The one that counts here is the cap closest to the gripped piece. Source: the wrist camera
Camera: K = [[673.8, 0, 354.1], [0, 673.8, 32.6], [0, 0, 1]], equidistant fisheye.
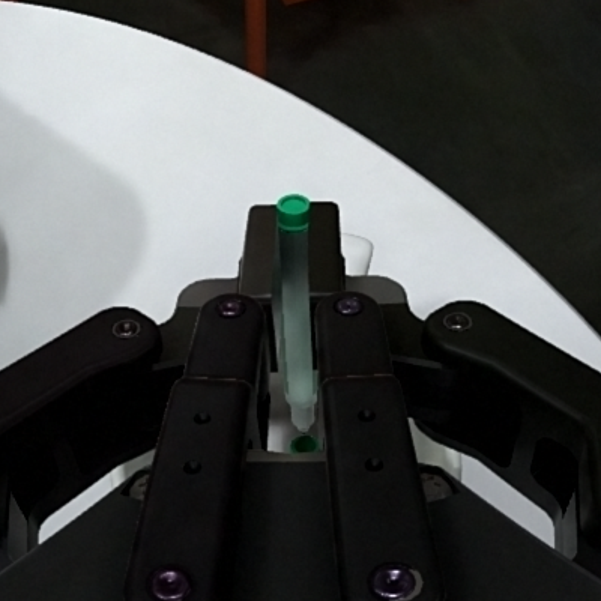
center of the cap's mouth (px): (305, 445)
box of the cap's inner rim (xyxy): [294, 437, 316, 453]
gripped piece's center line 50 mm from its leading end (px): (298, 335)
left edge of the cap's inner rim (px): (294, 446)
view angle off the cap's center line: 40°
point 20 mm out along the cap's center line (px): (303, 405)
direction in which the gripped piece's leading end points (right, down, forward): [-0.02, 0.92, 0.39]
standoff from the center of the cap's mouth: 4.0 mm
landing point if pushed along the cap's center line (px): (304, 440)
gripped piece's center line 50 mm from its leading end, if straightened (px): (298, 318)
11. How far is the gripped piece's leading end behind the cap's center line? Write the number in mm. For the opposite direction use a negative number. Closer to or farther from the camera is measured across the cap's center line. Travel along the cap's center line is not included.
2.2
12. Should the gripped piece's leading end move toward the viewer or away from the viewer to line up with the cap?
toward
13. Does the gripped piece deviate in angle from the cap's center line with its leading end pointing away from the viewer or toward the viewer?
away
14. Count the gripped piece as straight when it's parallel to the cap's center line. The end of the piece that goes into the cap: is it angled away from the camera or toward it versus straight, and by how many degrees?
Away from the camera, 8°
